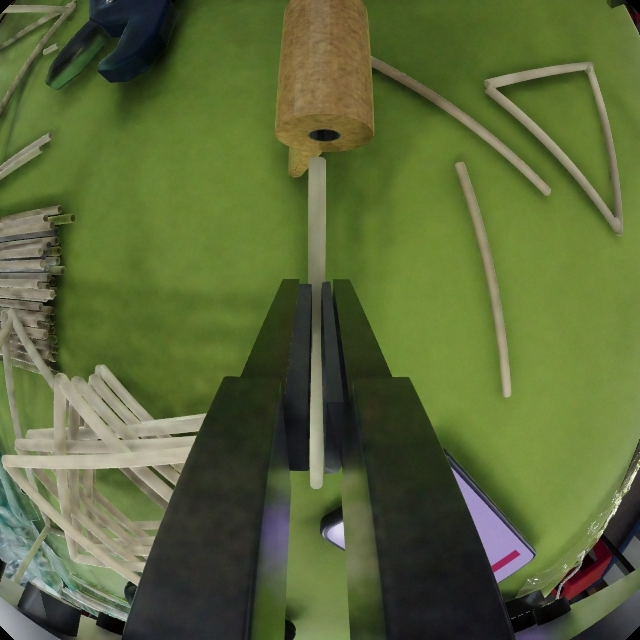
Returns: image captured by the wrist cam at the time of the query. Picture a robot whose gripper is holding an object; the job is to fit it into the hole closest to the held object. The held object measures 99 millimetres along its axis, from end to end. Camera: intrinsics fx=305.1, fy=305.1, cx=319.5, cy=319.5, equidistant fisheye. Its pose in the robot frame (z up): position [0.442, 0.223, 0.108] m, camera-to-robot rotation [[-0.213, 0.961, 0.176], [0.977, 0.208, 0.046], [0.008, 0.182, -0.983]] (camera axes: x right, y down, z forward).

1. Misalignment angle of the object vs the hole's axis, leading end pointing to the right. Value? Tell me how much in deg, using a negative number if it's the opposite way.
0

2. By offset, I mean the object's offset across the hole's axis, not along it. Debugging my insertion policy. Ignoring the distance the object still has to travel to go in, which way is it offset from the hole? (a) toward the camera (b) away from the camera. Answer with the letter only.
b

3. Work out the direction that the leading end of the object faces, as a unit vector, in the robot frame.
[-0.98, -0.21, 0.08]

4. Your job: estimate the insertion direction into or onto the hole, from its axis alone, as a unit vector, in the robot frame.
[-0.98, -0.20, 0.00]

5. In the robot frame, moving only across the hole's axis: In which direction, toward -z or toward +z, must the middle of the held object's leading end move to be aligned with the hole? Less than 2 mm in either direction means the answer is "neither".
+z

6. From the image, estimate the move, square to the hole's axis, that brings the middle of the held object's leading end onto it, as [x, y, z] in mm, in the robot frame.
[-0.3, 1.6, 3.4]

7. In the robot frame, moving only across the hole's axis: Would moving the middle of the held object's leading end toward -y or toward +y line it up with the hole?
+y

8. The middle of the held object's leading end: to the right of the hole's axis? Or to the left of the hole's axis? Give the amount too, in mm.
2 mm left

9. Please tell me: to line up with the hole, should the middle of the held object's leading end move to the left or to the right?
right

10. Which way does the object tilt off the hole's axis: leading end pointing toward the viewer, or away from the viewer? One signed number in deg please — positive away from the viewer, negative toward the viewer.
-5

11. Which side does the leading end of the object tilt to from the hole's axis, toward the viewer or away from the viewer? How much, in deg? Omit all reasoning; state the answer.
5° toward
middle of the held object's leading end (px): (317, 158)
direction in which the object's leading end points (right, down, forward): [0.01, -0.97, -0.26]
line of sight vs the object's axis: 75°
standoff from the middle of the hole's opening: 5 mm
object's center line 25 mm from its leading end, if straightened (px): (315, 257)
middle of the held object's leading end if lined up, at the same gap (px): (324, 153)
